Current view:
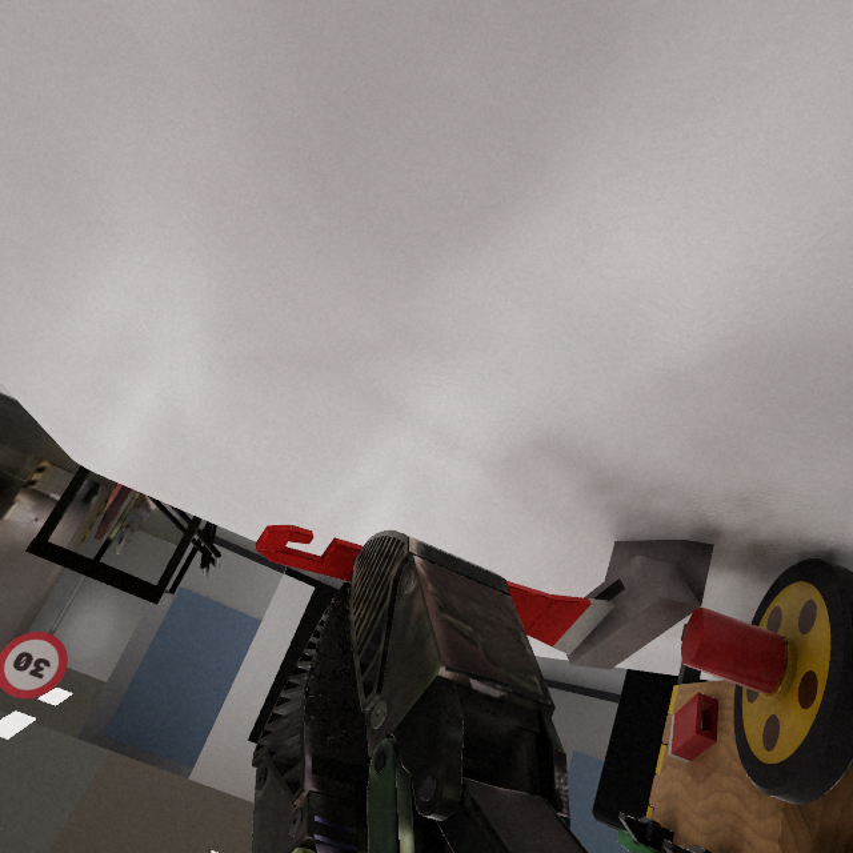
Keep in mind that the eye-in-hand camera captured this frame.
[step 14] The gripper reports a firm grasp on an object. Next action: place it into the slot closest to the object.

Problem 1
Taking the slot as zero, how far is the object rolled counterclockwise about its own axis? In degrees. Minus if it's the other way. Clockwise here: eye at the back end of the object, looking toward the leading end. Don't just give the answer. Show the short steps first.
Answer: Across its leading end, its midline runs from [567, 652] to [613, 603]
Matched to the slot, that would run from [564, 646] to [616, 609]
So it's rolled about 11° counterclockwise
Answer: 11
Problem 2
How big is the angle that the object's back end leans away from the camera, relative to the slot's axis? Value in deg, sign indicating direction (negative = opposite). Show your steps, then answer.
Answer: If it were straight, the object would be seen about 38° from end-on
It's seen about 39° from end-on
Its back end leans 39 - 38 = 1° farther from the camera, so its leading end points closer to the camera
Answer: 1
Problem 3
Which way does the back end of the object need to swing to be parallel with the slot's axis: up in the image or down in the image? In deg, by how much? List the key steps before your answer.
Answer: Leading end at [589, 628]
50 mm back along its center line: [497, 603]
If it were straight, that would be at [498, 613]
The difference has a component of 9.9 px up in the image
At about 3.0 px/mm, that's 9.9 / 3.0 = 3.3 mm
Its back end leans asin(3.3 / 50) = 4° that way, so its leading end points down in the image
Answer: down, 4°
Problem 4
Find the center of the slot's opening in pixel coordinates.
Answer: [594, 604]
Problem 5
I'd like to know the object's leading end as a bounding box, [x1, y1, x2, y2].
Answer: [565, 600, 615, 655]
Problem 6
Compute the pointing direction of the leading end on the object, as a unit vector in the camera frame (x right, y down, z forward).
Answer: [0.77, 0.34, 0.54]
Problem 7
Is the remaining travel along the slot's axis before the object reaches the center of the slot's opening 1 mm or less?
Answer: yes
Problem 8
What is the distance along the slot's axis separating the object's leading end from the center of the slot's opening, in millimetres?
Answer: 1.0 mm
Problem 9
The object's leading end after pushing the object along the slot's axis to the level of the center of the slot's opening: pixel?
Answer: [591, 628]
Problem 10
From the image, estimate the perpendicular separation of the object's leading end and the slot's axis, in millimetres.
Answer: 9.3 mm
